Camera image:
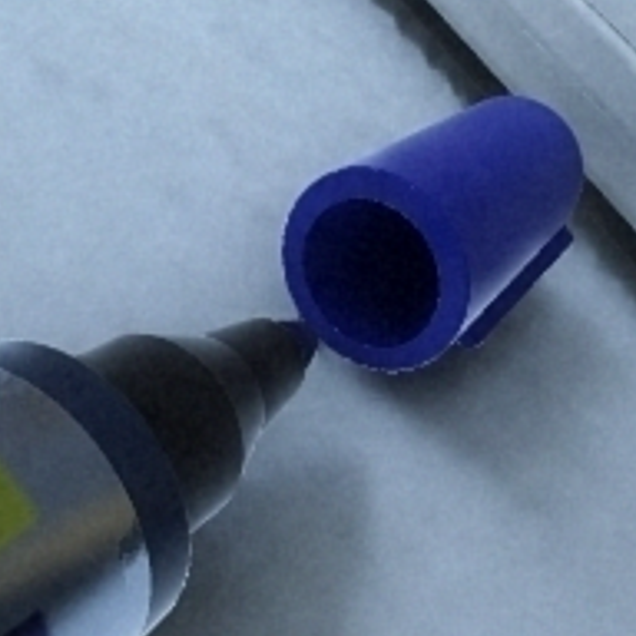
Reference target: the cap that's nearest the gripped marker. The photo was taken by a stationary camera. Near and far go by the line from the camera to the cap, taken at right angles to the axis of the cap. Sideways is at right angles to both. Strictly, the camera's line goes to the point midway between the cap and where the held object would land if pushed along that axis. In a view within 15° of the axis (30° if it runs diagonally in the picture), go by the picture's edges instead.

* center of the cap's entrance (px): (368, 275)
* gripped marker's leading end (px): (309, 333)
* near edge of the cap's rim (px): (423, 235)
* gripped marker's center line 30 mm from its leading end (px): (63, 490)
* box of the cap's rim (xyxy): [302, 198, 440, 347]
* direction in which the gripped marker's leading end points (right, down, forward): [0.47, -0.40, 0.78]
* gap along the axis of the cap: 9.1 mm
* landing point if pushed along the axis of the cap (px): (363, 292)
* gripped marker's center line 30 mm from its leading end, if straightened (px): (45, 530)

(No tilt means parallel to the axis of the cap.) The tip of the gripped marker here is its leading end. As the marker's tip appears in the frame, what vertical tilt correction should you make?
Tip tilted up

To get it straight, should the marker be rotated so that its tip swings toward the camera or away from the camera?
Toward the camera

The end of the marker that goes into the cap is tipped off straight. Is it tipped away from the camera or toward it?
away

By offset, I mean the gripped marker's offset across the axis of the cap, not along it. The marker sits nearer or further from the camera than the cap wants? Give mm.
Further, 1.5 mm.

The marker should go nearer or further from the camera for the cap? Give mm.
Nearer, 1.5 mm.
